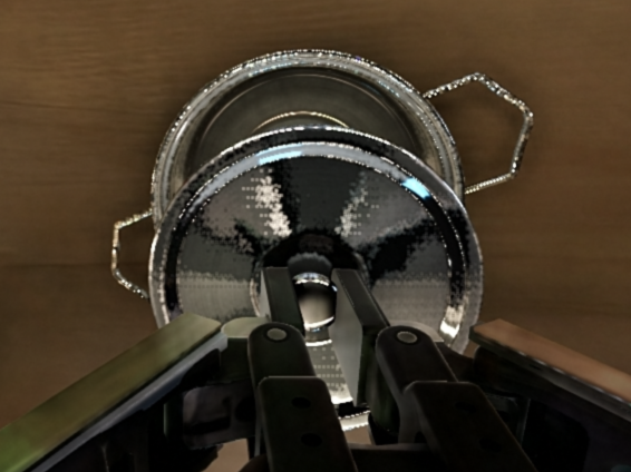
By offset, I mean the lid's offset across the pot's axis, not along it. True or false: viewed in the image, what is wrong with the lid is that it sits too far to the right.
True
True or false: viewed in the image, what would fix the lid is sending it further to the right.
False
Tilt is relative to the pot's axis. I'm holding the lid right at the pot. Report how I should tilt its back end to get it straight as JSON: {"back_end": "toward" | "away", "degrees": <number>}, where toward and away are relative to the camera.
{"back_end": "away", "degrees": 2}
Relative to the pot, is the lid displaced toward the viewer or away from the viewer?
Away from the viewer
